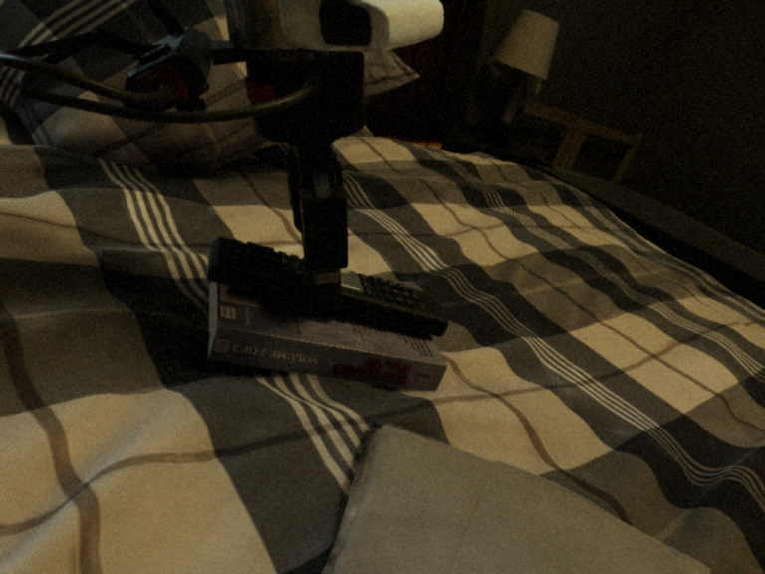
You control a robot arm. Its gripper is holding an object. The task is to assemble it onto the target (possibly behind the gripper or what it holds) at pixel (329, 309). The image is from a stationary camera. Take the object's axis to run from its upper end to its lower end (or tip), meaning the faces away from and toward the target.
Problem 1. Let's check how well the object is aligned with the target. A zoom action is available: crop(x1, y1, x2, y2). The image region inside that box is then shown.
crop(100, 130, 490, 520)
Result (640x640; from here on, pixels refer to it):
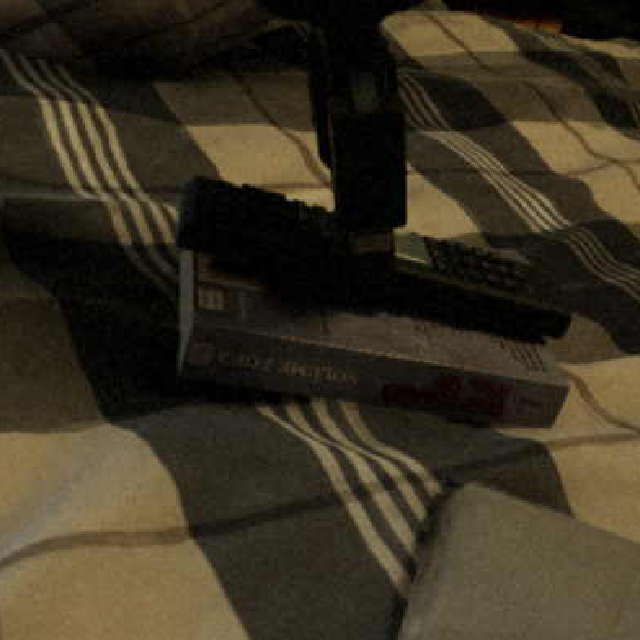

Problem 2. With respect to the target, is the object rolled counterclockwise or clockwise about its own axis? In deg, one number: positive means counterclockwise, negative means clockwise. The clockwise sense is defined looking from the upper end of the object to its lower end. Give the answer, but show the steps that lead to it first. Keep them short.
Across its lower end, its midline runs from (179, 230) to (545, 320)
Matched to the target, that would run from (179, 234) to (543, 317)
So it's rolled about 2° clockwise
=> -2

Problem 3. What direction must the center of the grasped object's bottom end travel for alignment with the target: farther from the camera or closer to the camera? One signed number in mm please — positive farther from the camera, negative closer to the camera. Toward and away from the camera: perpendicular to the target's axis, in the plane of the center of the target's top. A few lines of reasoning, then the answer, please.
Lower end at (374, 278), target at (376, 295)
Gap along the axis ≈ 4.8 mm
Pushed straight on, it lands at (371, 287)
Its miss has a component of 6.2 px farther from the camera
Scale that way ≈ 0.93 px/mm
Offset = 6.2 / 0.93 = 6.7 mm
=> -6.7

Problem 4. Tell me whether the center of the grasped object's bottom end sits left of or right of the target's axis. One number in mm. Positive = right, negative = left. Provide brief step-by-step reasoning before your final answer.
Lower end at (374, 278), target at (376, 295)
Gap along the axis ≈ 4.8 mm
Pushed straight on, it lands at (371, 287)
Its miss has a component of 6.9 px left
Scale that way ≈ 2.12 px/mm
Offset = 6.9 / 2.12 = 3.3 mm
=> -3.3
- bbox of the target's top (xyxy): [191, 208, 572, 386]
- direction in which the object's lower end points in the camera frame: [-0.36, 0.85, 0.37]
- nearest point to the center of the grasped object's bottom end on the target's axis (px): (379, 286)
